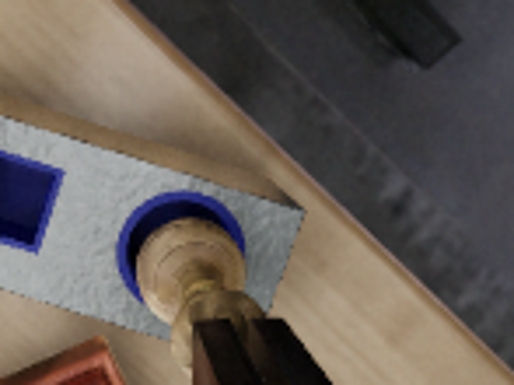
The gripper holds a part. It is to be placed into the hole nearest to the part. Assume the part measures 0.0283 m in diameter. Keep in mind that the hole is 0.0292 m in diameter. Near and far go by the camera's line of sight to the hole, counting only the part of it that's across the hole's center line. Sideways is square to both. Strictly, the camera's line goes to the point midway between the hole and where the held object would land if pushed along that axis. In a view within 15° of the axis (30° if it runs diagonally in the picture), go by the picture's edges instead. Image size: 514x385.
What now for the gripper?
Shift the part 4 mm toward the camera. Then guide it straight in.
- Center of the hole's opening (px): (180, 253)
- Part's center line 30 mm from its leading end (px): (210, 314)
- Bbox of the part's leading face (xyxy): [135, 216, 241, 318]
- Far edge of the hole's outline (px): (202, 300)
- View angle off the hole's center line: 20 deg
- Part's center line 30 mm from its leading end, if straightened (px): (209, 312)
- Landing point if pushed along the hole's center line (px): (187, 265)
